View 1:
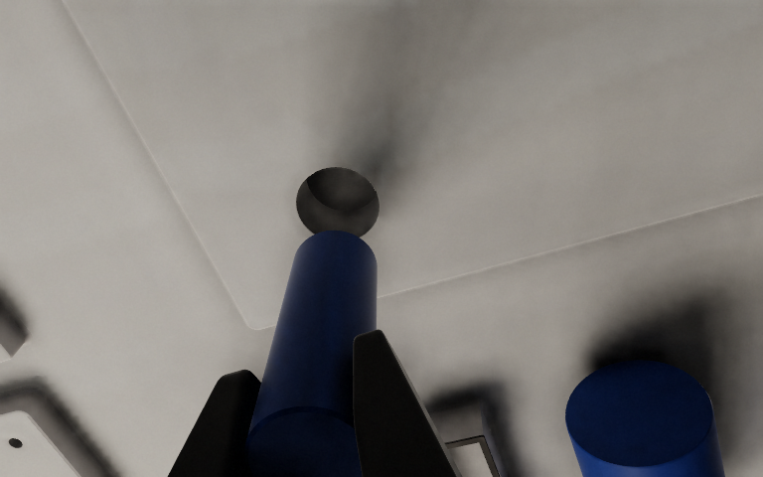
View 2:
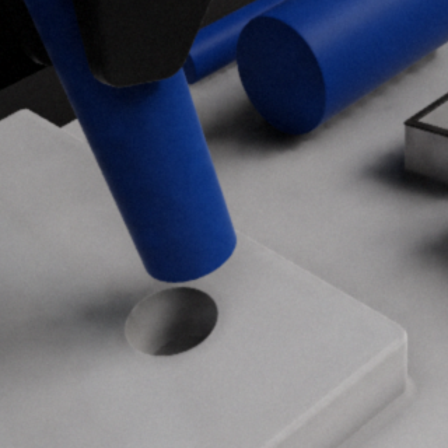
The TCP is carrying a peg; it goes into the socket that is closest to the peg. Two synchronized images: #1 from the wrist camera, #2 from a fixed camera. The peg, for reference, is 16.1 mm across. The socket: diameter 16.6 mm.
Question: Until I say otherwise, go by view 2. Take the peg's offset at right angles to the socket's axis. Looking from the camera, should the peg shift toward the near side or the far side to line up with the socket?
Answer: Near side
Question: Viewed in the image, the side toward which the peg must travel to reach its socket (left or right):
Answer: Left
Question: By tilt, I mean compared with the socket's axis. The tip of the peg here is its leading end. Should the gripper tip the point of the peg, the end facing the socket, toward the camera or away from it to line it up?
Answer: Away from it
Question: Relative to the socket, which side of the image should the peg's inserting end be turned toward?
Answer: Left
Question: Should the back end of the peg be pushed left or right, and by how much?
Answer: Right, 4°
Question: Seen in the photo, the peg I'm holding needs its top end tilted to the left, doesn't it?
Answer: No
